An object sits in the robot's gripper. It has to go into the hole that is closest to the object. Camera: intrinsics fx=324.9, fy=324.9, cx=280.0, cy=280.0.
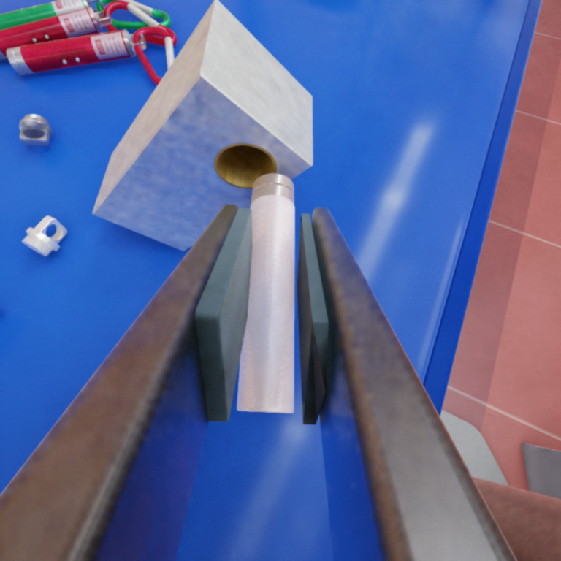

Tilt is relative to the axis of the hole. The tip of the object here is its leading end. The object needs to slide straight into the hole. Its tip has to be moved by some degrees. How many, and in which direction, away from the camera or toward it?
1.7 degrees, away from the camera.
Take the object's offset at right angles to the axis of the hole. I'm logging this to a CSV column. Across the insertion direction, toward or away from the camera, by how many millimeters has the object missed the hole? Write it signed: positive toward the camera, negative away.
-2.2
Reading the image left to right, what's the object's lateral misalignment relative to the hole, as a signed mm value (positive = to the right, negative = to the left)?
+8.4 mm
